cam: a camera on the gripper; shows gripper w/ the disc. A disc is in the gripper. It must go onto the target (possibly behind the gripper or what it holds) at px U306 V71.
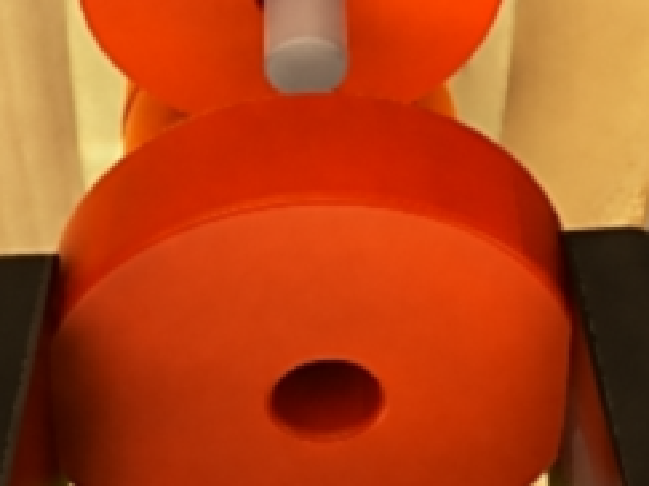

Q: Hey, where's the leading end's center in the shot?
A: (315, 286)
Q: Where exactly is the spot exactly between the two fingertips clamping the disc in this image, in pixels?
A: (315, 320)
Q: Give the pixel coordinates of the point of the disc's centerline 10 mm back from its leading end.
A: (316, 399)
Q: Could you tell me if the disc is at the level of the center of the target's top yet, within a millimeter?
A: no
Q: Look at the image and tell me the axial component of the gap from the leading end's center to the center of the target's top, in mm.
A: 19.7 mm
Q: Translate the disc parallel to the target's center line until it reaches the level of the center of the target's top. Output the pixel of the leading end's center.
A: (310, 89)
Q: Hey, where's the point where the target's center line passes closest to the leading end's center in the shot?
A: (310, 268)
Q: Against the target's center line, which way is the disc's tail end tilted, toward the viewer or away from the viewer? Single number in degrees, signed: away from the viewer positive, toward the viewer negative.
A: -5.6
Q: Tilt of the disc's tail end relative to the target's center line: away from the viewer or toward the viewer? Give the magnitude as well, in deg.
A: toward, 5.6°
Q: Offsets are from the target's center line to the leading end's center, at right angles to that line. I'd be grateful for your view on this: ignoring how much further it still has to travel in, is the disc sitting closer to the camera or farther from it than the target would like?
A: farther
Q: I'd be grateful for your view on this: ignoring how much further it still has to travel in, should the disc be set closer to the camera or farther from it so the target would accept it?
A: closer
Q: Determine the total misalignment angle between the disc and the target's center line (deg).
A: 5.7°
